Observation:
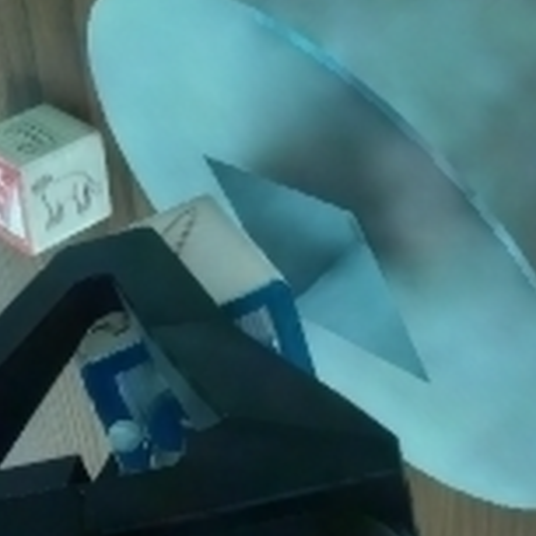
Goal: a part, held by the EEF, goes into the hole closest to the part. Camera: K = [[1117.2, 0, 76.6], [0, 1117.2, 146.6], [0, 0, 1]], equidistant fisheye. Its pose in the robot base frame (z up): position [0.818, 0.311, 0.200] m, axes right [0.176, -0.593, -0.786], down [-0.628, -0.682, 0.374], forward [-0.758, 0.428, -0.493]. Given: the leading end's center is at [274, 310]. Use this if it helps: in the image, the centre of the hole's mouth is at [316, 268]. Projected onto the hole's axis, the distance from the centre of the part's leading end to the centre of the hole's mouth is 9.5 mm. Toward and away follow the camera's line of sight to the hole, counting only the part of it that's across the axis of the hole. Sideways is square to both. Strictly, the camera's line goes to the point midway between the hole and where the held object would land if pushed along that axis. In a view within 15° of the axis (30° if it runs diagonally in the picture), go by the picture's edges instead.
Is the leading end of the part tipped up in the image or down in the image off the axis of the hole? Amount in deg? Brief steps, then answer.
Leading end at [274, 310]
20 mm back along its center line: [150, 366]
If it were straight, that would be at [176, 401]
The difference has a component of 43.2 px up in the image
At about 6.86 px/mm, that's 43.2 / 6.86 = 6.3 mm
Its tail end leans asin(6.3 / 20) = 18° that way, so its leading end points down in the image
Answer: down, 18 deg

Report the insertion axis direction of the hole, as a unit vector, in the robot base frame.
[0.33, 0.09, -0.94]

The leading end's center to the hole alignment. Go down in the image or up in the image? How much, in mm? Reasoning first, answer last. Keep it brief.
Leading end at [274, 310], hole at [316, 268]
Gap along the axis ≈ 9.5 mm
Pushed straight in, it lands at [317, 268]
Its miss has a component of 1.6 px down in the image
Scale that way ≈ 6.6 px/mm
Offset = 1.6 / 6.6 = 0.2 mm
Answer: up, 0.2 mm

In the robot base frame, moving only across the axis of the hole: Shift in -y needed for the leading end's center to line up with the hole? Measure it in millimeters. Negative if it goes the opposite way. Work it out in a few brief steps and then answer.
Move down in the image ≈ -0.2 mm, along [-0.16, -0.98, -0.15]
Move away from the camera ≈ 0.4 mm, along [-0.93, 0.20, -0.30]
y: -0.2 × -0.98 + 0.4 × 0.2 = 0.3 mm
Answer: -0.3

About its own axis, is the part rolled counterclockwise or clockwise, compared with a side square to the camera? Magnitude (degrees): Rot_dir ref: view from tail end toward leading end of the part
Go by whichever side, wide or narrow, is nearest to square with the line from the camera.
clockwise, 35 deg

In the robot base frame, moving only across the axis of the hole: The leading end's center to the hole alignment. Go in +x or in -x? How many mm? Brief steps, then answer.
Move down in the image ≈ -0.2 mm, along [-0.16, -0.98, -0.15]
Move away from the camera ≈ 0.4 mm, along [-0.93, 0.20, -0.30]
x: -0.2 × -0.16 + 0.4 × -0.93 = -0.3 mm
Answer: -x, 0.3 mm

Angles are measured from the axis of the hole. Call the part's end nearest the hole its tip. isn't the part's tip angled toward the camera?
yes

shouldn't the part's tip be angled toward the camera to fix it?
no

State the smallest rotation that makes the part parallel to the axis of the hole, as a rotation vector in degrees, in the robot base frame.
[18, 3, 7]
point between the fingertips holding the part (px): [138, 341]
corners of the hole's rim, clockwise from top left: [202, 154], [353, 213], [431, 384], [287, 309]
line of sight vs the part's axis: 80 deg
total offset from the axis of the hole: 0.5 mm
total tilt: 19 deg
